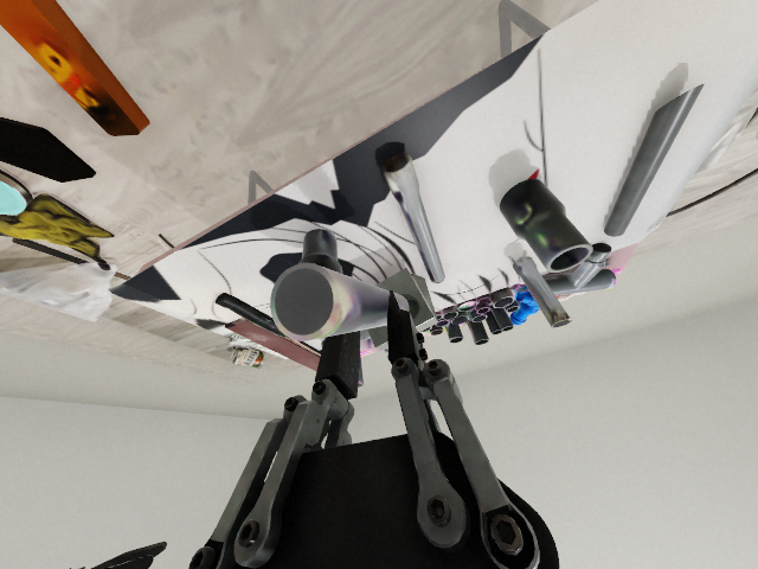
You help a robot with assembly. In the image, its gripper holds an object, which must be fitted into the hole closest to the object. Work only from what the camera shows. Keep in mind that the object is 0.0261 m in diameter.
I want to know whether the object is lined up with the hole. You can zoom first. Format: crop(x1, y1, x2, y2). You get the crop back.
crop(340, 260, 460, 380)
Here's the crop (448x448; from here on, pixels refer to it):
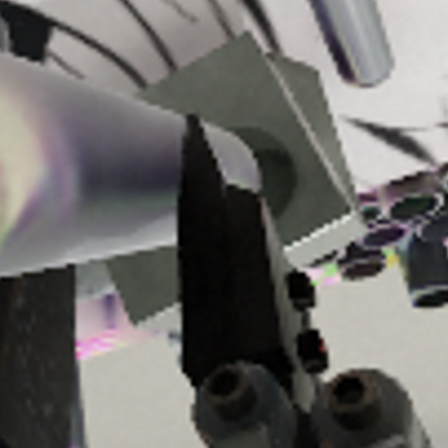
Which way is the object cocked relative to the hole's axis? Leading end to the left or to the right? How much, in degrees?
left, 2 deg
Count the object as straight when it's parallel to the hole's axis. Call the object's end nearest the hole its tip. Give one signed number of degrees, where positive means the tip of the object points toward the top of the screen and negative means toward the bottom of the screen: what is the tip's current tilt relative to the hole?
9
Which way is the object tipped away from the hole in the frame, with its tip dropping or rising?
rising
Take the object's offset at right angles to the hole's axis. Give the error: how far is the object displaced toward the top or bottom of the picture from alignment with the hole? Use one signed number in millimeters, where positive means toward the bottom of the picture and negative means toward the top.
+9.2 mm
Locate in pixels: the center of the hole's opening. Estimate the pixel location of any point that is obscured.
(243, 178)
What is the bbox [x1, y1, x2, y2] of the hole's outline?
[192, 127, 295, 231]
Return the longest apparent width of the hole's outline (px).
106 px
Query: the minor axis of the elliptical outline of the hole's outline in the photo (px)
102 px
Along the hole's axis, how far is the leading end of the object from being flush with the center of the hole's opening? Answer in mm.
Can't tell exactly from this far: roughly 40 to 68 mm. A closer look would settle it.
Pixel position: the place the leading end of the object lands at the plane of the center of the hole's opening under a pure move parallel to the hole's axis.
(250, 209)
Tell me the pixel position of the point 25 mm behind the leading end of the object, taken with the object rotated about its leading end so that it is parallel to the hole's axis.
(174, 162)
